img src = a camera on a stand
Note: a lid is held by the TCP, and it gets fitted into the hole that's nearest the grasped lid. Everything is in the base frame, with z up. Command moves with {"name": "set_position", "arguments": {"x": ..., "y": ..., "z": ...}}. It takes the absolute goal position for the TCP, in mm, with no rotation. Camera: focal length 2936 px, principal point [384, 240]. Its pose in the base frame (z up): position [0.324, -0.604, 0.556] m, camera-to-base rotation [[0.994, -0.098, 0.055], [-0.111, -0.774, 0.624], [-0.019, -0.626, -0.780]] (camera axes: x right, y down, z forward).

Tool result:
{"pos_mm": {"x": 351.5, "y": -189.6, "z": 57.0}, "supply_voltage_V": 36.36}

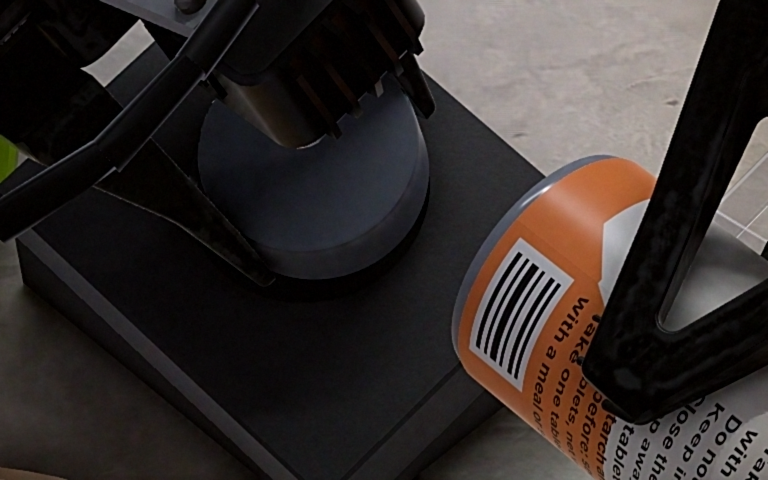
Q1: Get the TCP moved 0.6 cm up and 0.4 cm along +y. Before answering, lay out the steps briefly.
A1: Now at {"x": 351.5, "y": -189.6, "z": 57.0}
Move by {"x": 0.0, "y": 4.0, "z": 6.0}
x: 351.5 + 0.0 = 351.5
y: -189.6 + 4.0 = -185.6
z: 57.0 + 6.0 = 63.0
Answer: {"name": "set_position", "arguments": {"x": 351.5, "y": -185.6, "z": 63.0}}
